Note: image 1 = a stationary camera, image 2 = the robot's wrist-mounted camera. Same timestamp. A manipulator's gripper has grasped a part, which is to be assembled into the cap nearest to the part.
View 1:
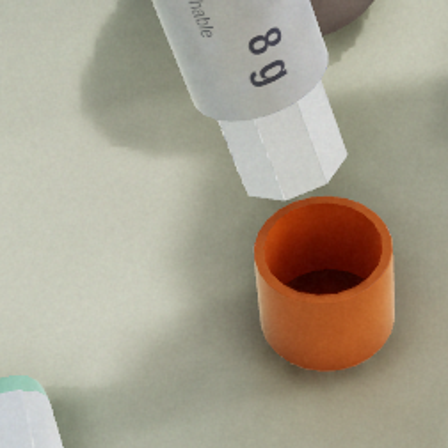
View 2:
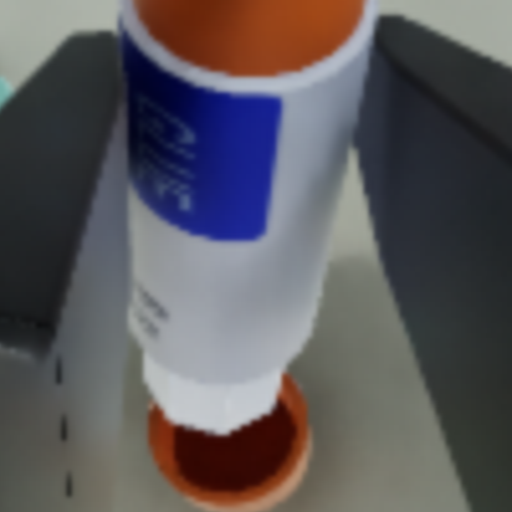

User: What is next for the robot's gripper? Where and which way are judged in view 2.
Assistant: Swing the part's top 8° left and 15° down in the image, pivoting on its lower end. Shift the part 3.8 mm down in the image. Then push it straight in.
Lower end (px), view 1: [292, 163]
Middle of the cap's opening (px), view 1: [323, 248]
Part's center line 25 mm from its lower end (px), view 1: [242, 29]
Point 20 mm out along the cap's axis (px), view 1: [317, 163]
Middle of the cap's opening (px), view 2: [227, 426]
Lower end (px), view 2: [214, 371]
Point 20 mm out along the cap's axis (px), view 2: [214, 401]
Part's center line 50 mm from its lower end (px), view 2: [238, 109]
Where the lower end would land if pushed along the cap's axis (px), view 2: [226, 398]
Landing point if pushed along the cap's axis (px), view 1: [298, 245]
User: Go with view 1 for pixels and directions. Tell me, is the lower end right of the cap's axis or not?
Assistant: No
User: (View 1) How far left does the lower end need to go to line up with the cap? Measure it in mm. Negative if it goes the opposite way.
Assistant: -3.7
